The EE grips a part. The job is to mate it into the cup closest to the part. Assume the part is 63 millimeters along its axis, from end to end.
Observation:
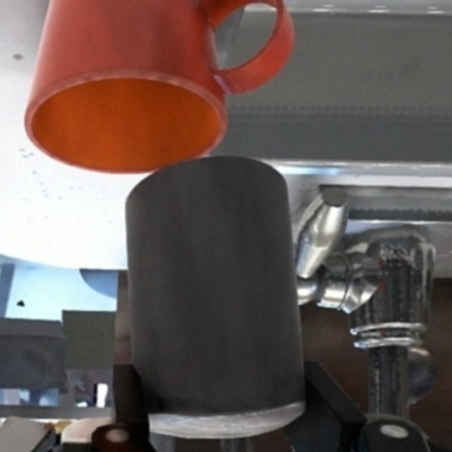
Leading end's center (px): [204, 200]
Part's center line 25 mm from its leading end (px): [210, 287]
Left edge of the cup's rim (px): [33, 134]
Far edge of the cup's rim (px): [129, 172]
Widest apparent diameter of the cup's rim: 187 px
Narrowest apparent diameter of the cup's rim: 92 px
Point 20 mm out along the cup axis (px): [123, 199]
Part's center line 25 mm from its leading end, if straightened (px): [203, 290]
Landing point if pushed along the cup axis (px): [205, 115]

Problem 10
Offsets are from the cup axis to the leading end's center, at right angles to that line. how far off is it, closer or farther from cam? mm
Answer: closer, 8 mm

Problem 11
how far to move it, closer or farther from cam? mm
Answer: farther, 8 mm

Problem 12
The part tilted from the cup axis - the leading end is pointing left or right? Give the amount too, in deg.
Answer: 4 degrees left

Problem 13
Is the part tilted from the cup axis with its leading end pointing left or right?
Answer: Left

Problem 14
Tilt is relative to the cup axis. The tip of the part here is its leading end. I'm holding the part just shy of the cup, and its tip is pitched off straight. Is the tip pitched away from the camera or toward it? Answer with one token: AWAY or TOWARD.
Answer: AWAY

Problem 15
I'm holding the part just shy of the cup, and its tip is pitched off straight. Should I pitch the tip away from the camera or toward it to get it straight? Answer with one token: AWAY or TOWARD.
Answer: TOWARD
